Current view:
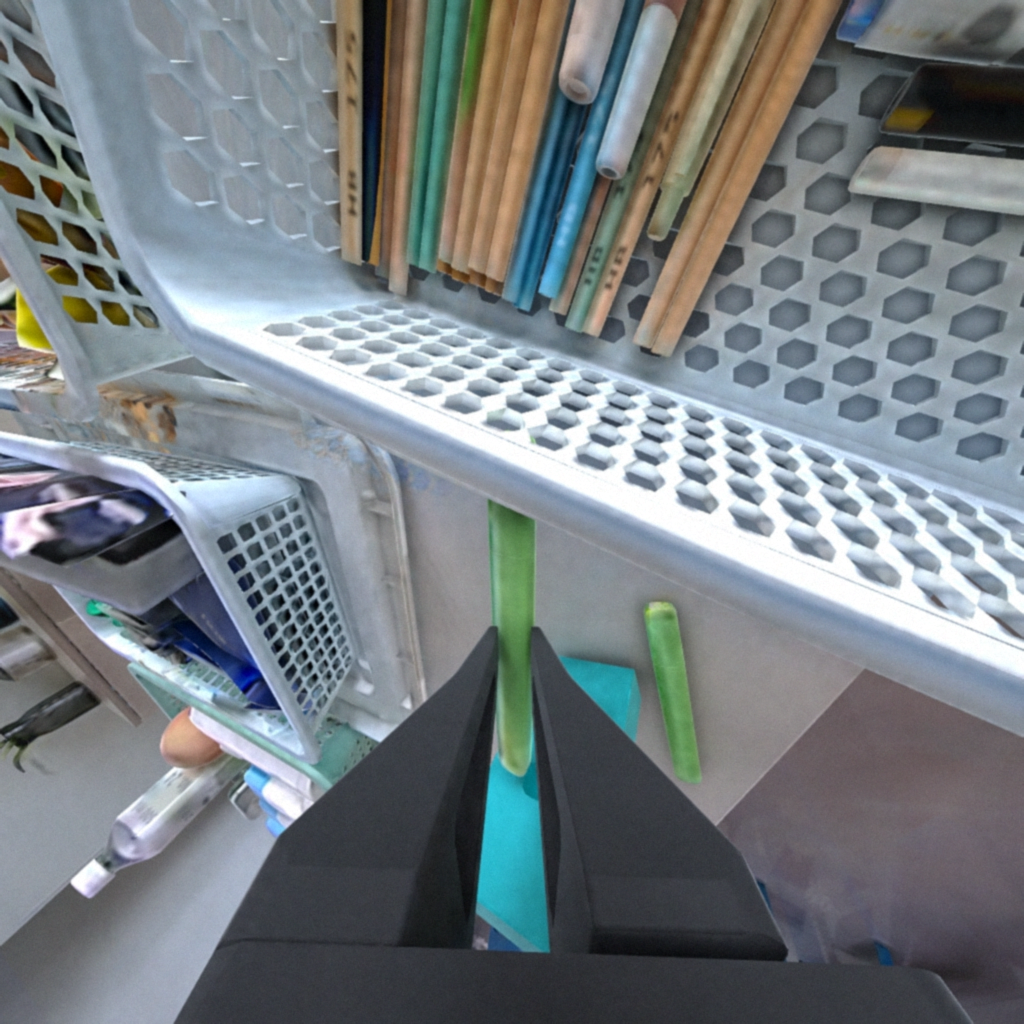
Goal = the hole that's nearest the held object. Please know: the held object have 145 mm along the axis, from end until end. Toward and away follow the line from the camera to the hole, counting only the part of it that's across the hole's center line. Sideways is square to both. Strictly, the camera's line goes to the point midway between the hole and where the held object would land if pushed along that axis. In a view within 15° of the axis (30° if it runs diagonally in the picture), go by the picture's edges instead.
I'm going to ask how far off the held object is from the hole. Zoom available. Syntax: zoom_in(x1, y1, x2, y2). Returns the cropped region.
zoom_in(410, 670, 610, 870)
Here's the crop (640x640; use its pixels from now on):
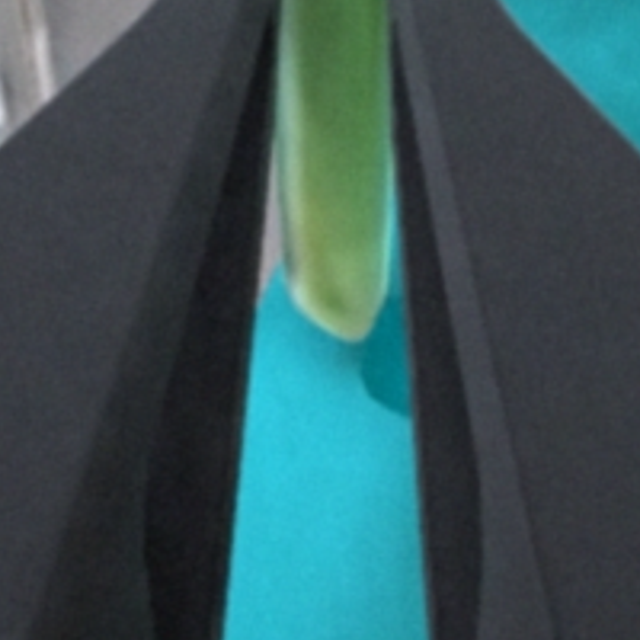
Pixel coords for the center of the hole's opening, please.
(426, 358)
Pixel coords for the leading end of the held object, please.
(335, 300)
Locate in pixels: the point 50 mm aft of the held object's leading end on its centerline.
(332, 32)
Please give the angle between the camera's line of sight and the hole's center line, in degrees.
31.0°
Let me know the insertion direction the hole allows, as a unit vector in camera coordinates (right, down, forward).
[0.30, 0.90, 0.32]
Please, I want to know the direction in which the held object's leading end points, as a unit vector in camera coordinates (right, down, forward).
[0.01, 0.94, 0.34]
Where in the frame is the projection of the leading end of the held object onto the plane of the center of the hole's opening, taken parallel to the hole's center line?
(372, 378)
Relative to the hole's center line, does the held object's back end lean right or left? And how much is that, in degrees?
Right, 15.5°
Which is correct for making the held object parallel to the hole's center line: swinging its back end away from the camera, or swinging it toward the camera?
Away
